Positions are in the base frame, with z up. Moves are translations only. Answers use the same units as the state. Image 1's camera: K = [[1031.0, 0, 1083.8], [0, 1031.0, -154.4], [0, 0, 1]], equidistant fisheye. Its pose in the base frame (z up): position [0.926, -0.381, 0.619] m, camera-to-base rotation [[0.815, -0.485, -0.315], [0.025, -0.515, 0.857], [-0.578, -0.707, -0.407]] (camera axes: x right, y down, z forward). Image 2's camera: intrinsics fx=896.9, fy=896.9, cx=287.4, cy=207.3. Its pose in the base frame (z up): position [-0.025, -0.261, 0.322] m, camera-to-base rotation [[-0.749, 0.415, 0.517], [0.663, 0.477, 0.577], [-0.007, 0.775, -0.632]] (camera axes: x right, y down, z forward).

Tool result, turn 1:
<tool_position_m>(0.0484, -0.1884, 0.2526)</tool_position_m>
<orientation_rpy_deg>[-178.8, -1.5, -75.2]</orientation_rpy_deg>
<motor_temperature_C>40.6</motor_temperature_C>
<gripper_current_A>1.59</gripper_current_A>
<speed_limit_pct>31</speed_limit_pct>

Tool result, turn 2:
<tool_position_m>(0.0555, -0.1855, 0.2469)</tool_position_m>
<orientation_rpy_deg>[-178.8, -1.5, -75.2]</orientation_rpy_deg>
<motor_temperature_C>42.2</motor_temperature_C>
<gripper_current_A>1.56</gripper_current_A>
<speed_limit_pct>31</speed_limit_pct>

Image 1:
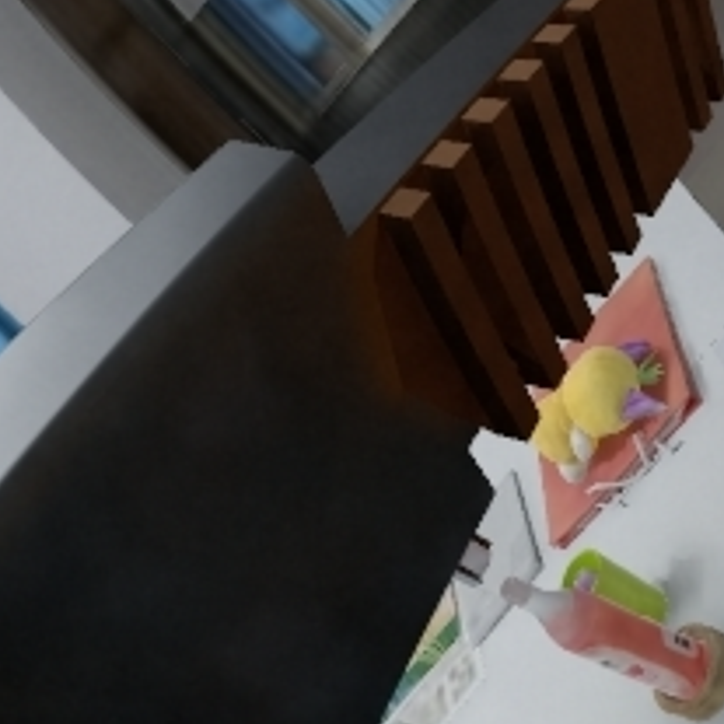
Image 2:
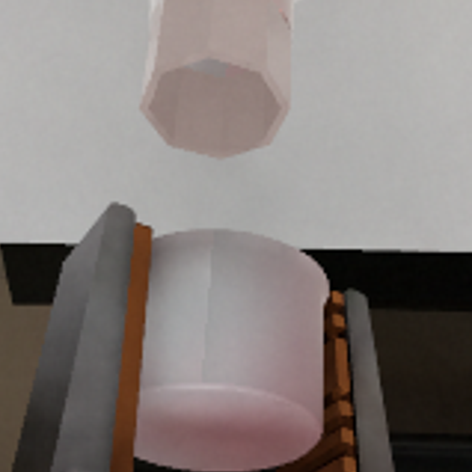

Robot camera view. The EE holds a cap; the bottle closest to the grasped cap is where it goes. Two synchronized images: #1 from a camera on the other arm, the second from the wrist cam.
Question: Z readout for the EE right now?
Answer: 0.2469 m
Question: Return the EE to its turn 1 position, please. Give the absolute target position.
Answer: (0.0484, -0.1884, 0.2526)
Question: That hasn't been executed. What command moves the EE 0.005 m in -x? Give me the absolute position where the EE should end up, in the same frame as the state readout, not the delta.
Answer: (0.0505, -0.1855, 0.2469)
